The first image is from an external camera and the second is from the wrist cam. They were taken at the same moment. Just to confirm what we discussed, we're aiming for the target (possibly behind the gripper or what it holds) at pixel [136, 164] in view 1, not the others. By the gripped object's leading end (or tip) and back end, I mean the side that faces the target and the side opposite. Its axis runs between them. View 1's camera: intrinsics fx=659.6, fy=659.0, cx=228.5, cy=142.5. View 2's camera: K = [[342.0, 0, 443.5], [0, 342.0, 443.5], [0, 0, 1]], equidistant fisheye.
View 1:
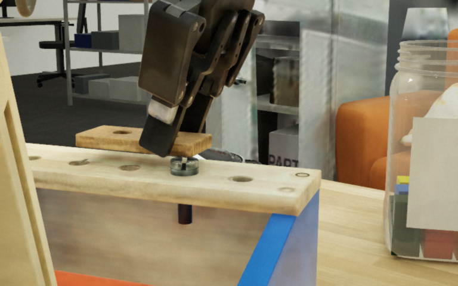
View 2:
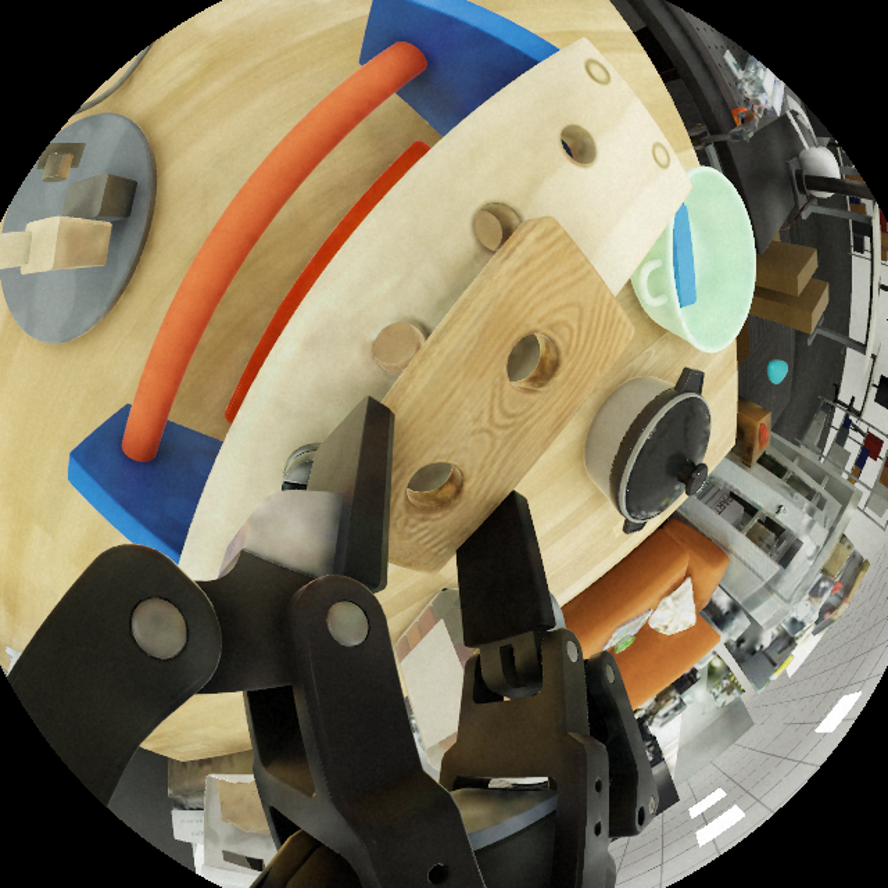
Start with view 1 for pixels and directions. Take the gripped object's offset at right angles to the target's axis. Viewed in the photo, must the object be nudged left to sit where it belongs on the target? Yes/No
Yes
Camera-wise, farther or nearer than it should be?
Farther
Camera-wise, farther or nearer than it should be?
Farther
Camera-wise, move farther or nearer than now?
Nearer
